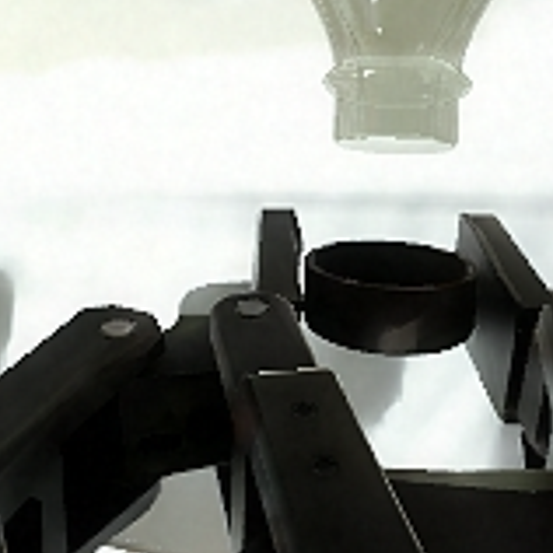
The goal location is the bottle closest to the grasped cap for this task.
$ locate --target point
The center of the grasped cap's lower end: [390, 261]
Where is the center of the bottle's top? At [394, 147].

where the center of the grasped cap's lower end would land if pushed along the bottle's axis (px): [395, 134]
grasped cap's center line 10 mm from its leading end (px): [387, 316]
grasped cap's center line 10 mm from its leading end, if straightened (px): [388, 320]
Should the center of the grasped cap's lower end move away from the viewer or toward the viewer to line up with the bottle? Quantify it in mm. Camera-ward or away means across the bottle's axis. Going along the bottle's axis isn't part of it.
Can't tell exactly from this view: somewhere between 1.0 mm toward and 19.0 mm away. A closer look or another angle would help.
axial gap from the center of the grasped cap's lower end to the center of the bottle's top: 22.4 mm
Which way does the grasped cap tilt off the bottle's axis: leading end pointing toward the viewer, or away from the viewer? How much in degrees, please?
toward, 17°
